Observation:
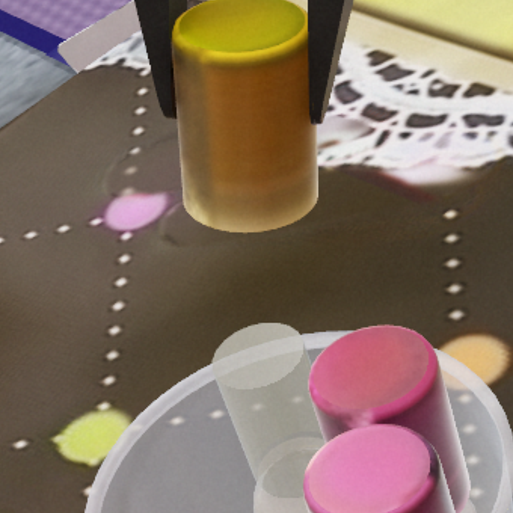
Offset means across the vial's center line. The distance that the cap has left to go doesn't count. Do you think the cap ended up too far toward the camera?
No
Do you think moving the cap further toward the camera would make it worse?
No
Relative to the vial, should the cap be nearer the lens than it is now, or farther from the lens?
Nearer
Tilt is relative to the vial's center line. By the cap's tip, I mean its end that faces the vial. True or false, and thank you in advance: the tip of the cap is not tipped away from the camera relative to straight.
True
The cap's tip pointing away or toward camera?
toward
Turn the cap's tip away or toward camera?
away
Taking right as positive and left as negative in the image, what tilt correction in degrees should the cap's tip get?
13°
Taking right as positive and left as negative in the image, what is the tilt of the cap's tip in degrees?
-13°
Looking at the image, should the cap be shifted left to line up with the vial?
Yes
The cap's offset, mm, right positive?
6 mm
